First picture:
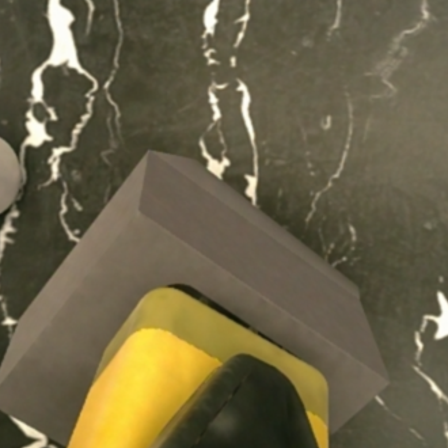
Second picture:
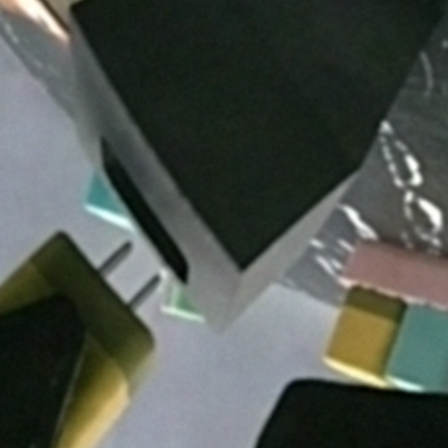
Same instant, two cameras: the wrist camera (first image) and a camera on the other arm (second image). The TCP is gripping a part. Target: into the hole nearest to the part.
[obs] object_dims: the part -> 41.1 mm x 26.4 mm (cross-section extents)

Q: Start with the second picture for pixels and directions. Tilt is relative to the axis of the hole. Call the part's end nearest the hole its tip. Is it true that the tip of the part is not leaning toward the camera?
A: Yes
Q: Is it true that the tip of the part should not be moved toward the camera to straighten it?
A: No
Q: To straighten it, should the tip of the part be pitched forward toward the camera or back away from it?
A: The tip should be pitched forward toward the camera.
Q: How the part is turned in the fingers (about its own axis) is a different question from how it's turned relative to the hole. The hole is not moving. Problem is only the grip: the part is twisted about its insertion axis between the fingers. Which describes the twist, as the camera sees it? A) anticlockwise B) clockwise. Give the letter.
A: A
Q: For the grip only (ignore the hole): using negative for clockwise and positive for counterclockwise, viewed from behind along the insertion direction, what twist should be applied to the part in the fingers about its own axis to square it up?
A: -8°
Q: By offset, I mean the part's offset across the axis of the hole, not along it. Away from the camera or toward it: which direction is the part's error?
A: Away from the camera.
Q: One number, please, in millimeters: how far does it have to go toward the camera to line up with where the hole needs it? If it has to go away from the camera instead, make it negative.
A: +11.6 mm
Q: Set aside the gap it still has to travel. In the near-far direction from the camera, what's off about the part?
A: It's too far from the camera.
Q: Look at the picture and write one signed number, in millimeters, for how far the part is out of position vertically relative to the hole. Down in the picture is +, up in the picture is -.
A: +10.2 mm
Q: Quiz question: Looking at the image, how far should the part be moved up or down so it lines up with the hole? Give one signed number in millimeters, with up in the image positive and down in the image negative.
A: +10.2 mm
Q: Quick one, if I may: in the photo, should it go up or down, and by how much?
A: Up, 10.2 mm
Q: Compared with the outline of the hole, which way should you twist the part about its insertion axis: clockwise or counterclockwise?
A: Twist it clockwise.
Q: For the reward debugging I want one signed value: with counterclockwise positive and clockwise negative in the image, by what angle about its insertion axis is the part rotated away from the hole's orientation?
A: 6°
